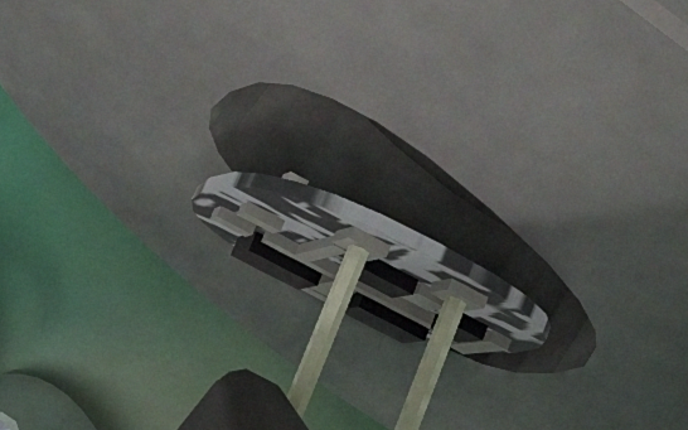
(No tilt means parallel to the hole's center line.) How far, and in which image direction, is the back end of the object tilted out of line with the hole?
12° to the right
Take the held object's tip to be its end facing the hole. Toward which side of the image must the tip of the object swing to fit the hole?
Right
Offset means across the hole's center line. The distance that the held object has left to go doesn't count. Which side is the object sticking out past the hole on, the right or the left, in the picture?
left
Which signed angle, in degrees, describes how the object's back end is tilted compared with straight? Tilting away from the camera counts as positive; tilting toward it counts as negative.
+5°
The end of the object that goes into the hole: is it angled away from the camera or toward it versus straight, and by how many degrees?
Toward the camera, 5°
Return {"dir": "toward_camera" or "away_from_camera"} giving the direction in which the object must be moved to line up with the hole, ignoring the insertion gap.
{"dir": "away_from_camera"}
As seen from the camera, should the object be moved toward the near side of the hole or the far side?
far
